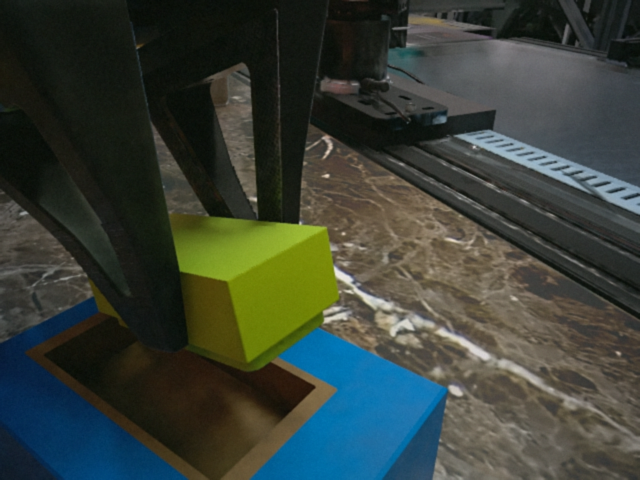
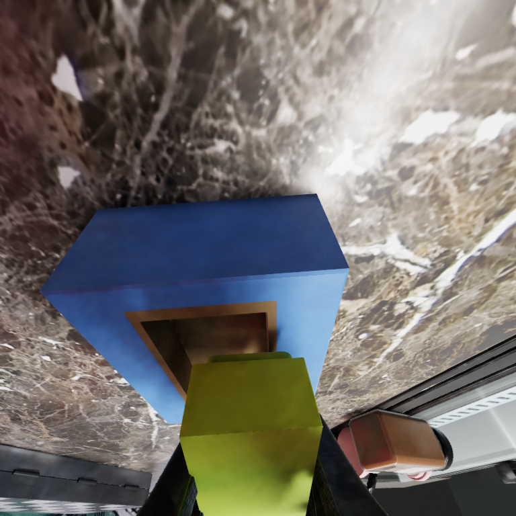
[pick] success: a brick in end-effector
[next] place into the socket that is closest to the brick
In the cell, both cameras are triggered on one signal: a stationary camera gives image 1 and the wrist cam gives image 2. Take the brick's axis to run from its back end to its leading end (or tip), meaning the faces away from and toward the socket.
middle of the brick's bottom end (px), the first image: (215, 322)
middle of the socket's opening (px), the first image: (175, 370)
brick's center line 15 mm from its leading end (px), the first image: (201, 270)
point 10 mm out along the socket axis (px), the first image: (171, 341)
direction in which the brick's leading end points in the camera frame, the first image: [0.17, 0.93, 0.32]
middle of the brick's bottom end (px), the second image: (250, 410)
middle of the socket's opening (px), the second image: (221, 369)
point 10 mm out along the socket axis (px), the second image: (219, 398)
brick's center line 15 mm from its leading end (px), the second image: (252, 459)
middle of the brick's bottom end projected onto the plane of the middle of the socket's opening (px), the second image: (249, 374)
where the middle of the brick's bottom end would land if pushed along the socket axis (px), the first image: (218, 359)
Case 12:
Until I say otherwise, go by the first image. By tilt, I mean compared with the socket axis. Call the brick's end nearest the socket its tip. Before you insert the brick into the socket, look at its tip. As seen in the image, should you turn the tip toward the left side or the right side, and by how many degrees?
The left side, 8 degrees
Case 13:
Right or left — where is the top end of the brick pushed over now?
It is pushed over to the left.
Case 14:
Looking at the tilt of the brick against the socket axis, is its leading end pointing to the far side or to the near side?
near side
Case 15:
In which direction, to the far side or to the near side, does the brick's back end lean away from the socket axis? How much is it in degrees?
12° to the far side
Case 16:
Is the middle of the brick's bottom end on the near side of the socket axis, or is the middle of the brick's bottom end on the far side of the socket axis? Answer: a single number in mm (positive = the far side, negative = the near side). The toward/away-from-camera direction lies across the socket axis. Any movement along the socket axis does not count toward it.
1.4
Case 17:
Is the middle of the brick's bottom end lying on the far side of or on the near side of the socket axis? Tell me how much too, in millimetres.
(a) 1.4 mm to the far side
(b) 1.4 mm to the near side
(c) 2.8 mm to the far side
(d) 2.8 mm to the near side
a
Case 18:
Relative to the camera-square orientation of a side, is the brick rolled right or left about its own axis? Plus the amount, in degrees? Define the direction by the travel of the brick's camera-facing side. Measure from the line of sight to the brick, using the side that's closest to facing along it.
33° right
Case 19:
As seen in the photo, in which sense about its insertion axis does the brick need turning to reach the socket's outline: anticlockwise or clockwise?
anticlockwise
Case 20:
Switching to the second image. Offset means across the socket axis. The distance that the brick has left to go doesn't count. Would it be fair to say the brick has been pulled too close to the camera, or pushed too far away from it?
pushed
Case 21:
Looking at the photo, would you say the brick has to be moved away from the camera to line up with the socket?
No
